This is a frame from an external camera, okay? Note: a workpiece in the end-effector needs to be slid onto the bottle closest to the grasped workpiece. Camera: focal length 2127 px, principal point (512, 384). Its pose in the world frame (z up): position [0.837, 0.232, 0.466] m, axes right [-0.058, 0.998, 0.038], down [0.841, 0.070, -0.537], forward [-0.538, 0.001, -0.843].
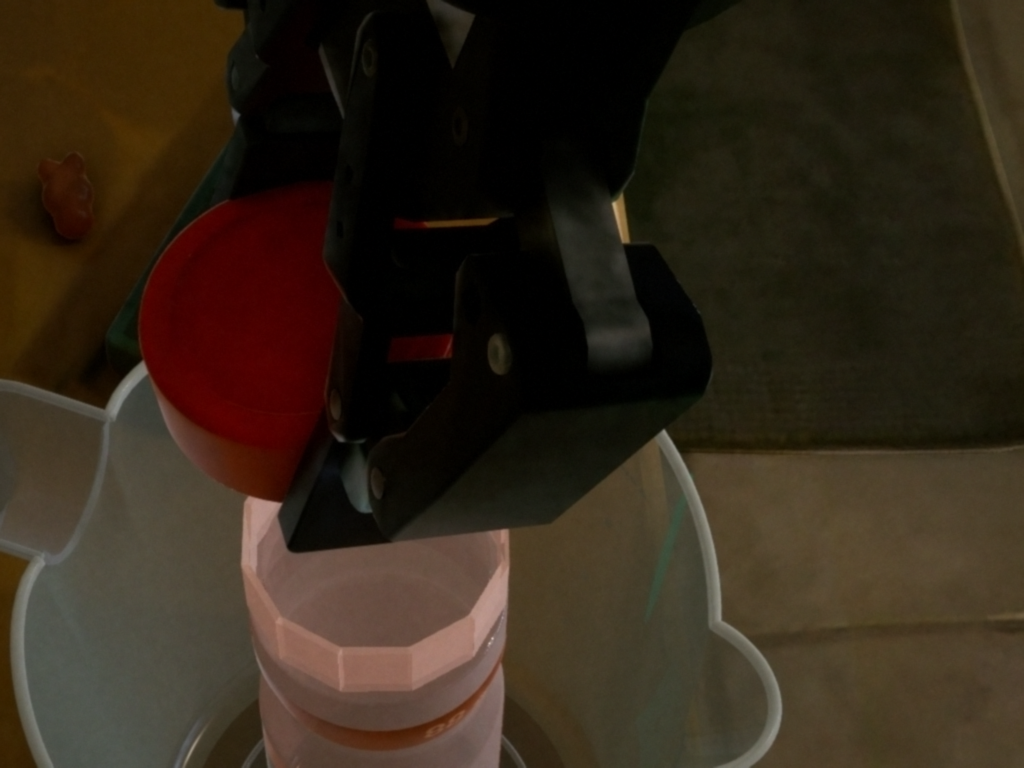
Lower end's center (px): (315, 369)
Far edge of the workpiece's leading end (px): (309, 242)
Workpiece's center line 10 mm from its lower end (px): (307, 337)
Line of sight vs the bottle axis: 28°
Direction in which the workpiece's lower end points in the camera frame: [0.06, 0.54, 0.84]
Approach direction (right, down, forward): [-0.04, 0.54, 0.84]
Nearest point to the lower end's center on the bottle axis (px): (373, 468)
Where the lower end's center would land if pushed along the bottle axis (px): (320, 436)
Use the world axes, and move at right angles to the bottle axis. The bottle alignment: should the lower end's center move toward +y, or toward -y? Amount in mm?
11.9 mm +y
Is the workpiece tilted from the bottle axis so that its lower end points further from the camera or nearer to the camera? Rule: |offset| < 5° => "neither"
neither
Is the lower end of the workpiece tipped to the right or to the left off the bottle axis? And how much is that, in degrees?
5° right
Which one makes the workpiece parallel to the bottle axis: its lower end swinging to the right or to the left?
Left
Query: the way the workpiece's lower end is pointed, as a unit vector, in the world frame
[0.00, 0.10, -1.00]
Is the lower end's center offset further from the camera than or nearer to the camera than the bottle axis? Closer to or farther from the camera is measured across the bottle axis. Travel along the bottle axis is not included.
Further
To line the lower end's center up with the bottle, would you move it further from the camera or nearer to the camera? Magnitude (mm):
20.4 mm nearer
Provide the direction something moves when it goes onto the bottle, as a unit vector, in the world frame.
[0.00, 0.00, -1.00]
